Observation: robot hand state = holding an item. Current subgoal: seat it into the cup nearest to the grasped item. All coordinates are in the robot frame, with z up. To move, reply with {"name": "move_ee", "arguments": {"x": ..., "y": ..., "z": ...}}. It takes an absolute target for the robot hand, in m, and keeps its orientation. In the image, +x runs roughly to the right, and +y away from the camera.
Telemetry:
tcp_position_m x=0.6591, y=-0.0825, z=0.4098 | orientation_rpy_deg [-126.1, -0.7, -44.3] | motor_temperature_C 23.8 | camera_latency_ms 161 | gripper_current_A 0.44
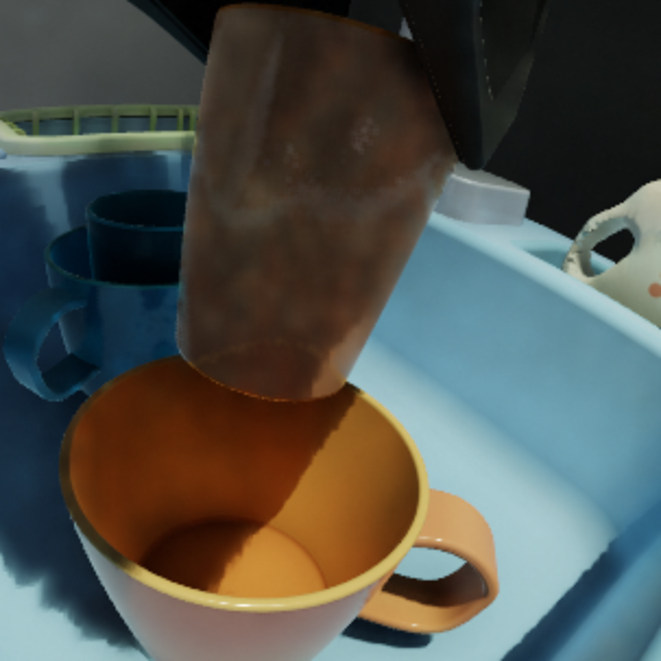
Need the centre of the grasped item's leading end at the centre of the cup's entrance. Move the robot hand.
{"name": "move_ee", "arguments": {"x": 0.6588, "y": -0.0985, "z": 0.4028}}
